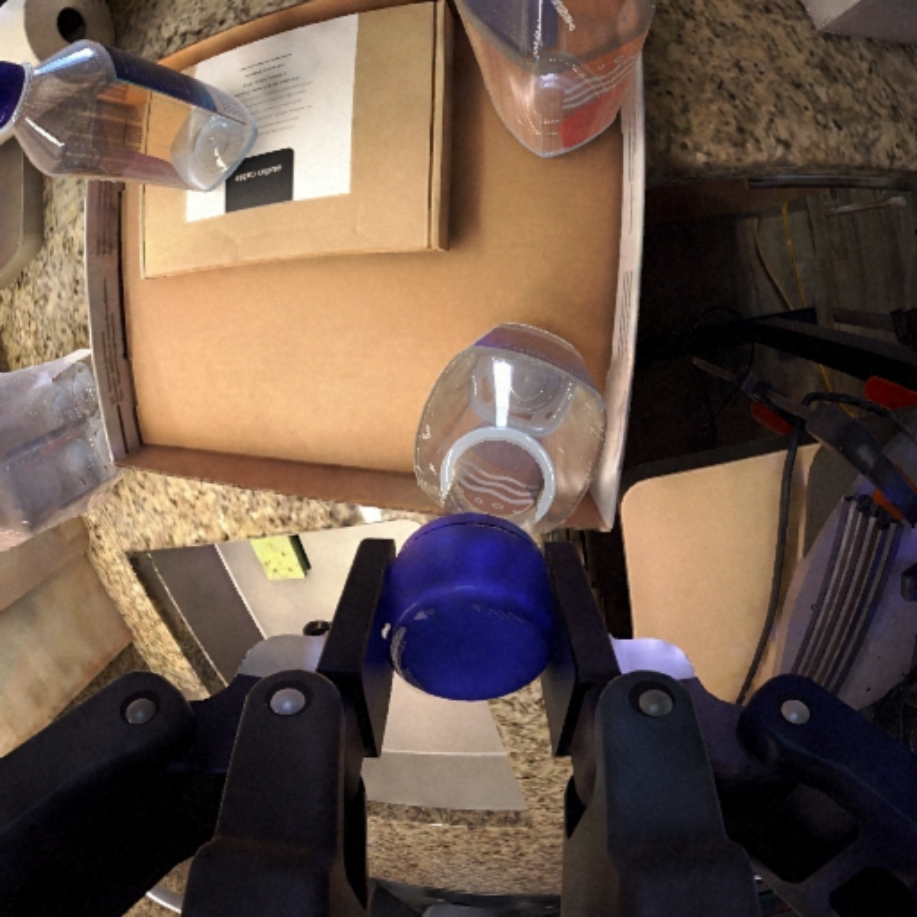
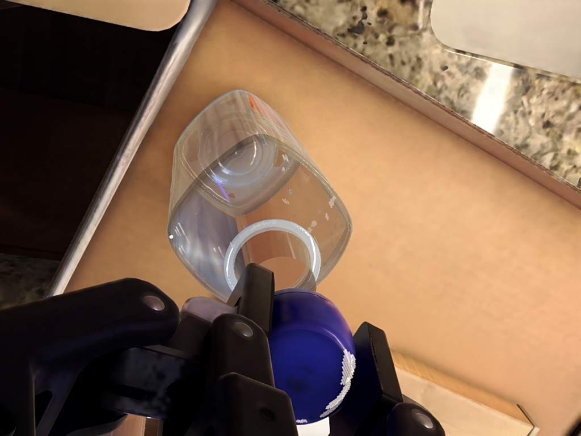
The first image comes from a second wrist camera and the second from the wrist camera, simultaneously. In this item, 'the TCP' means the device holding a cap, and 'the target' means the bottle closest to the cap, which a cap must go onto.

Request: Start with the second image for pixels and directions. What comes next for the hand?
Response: Swing the cap's tail end 4° right and 8° farther from the camera, pivoting on its leading end. Then push it straight on.

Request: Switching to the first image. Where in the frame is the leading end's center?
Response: (470, 574)

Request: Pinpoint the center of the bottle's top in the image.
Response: (488, 513)

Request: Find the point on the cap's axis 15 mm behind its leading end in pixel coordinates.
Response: (469, 628)

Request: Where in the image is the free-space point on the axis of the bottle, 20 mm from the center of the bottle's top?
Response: (476, 557)

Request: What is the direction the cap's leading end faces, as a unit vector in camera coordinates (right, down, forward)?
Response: [0.03, -0.41, 0.91]

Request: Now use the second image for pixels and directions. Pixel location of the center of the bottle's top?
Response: (280, 290)

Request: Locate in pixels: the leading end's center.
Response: (294, 337)

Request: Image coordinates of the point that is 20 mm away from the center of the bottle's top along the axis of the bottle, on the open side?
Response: (290, 323)

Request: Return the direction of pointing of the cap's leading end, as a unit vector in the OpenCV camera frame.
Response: [-0.04, -0.24, 0.97]

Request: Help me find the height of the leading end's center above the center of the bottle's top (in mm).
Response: 26.6

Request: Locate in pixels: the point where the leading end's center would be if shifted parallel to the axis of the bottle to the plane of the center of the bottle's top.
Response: (280, 292)

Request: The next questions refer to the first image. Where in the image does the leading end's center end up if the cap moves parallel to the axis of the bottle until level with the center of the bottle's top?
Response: (487, 511)
